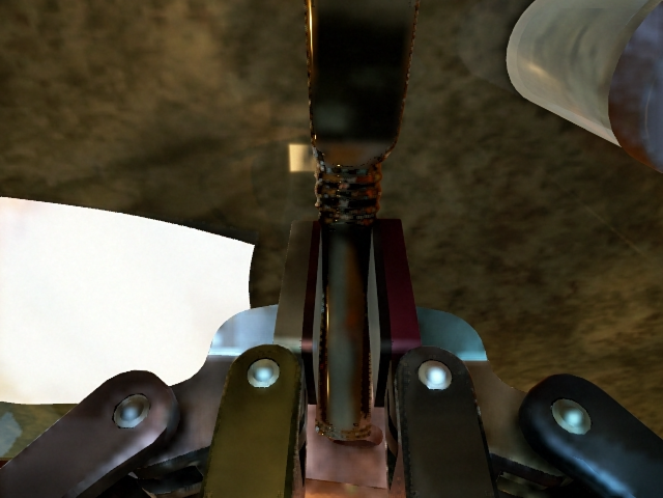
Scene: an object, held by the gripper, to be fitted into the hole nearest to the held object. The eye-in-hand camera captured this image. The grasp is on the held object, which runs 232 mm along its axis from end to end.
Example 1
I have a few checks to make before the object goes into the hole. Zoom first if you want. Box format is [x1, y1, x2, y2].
[230, 268, 460, 498]
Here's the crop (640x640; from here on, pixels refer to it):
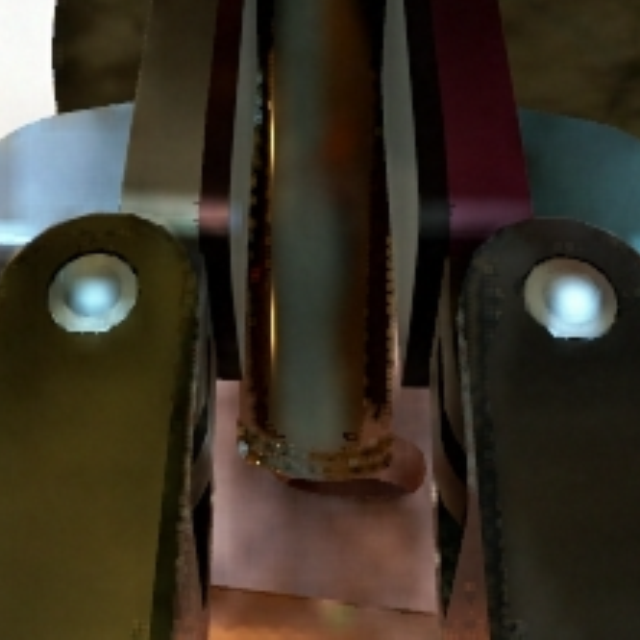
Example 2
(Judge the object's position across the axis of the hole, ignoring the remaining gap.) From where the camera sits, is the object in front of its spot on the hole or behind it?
in front
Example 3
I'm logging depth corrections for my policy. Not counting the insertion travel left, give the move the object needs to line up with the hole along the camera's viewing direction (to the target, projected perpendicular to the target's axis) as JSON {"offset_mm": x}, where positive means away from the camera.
{"offset_mm": 2.3}
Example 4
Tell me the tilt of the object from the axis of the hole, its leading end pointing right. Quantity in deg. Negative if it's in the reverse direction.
-1.3
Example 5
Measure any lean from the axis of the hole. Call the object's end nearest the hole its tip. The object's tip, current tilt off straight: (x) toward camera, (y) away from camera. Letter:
x
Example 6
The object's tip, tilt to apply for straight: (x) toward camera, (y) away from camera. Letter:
y
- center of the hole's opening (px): (347, 461)
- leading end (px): (314, 454)
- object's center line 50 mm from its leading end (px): (318, 217)
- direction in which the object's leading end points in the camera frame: [0.01, 0.79, 0.61]
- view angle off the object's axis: 28.4°
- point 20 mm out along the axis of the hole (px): (348, 413)
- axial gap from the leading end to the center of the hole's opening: 10.7 mm
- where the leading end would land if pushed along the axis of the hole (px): (316, 478)
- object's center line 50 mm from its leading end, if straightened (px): (307, 299)
